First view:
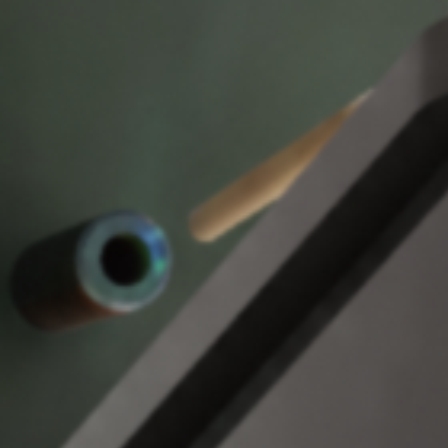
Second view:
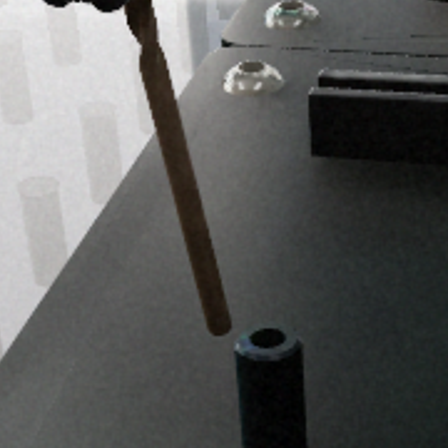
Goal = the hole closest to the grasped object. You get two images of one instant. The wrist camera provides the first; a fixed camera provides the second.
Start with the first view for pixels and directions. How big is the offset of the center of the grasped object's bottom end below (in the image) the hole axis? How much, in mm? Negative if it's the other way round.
-0.4

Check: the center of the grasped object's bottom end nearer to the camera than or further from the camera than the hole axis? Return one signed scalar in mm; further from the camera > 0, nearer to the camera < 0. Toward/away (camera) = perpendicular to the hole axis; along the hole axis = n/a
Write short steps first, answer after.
The first view: leading end at (202, 225), hole at (125, 259)
The second view: leading end at (220, 328), hole at (267, 338)
Let g be the gap along the axis, d the offset away from the first view's camera, and s the offset downward in the first view
s ≈ -0.4 mm
In the first view it looks 5.2 mm out along the axis: 0.34 g + 0.94 d = 5.2
In the second view it looks 1.1 mm out along the axis: 0.84 g - 0.16 d + 0.52 s = 1.1
Solving: g = 2.4 mm, d = 4.6 mm
Answer: 4.6

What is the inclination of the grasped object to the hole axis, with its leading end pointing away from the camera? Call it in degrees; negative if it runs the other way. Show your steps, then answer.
Leading end at (202, 225)
10 mm back along its center line: (273, 178)
If it were straight, that would be at (258, 204)
The difference has a component of 24.0 px further from the camera
At about 15.15 px/mm, that's 24.0 / 15.15 = 1.6 mm
Its rear end leans asin(1.6 / 10) = 9° that way, so its leading end points nearer to the camera
Answer: -9

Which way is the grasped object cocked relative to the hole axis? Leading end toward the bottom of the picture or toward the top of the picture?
Down
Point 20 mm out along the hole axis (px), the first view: (236, 220)
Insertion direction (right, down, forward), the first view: [-0.45, 0.31, 0.84]
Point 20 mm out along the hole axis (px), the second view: (255, 145)
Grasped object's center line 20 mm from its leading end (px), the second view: (176, 154)
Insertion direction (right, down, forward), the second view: [0.04, 0.80, 0.60]
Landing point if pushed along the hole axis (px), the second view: (222, 351)
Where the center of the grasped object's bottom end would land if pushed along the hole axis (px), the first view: (188, 230)

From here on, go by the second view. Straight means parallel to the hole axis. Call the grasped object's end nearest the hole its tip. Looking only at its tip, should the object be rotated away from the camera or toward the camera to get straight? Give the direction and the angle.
Toward the camera, 9°

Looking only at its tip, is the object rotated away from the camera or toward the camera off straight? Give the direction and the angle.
Away from the camera, 9°

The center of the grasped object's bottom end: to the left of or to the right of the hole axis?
Left

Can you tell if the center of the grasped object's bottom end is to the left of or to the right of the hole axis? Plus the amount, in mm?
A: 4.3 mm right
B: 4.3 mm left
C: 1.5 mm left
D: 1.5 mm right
B
